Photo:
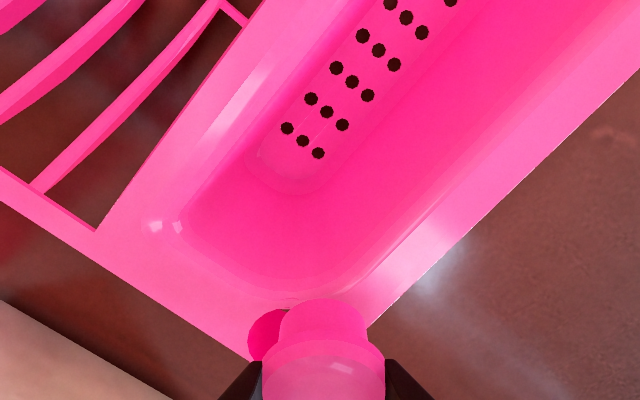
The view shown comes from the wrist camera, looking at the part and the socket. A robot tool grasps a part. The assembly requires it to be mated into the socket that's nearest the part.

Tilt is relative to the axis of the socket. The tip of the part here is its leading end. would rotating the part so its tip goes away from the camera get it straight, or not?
yes
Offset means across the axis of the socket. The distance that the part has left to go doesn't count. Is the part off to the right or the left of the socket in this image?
The right
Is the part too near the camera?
Yes
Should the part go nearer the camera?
No
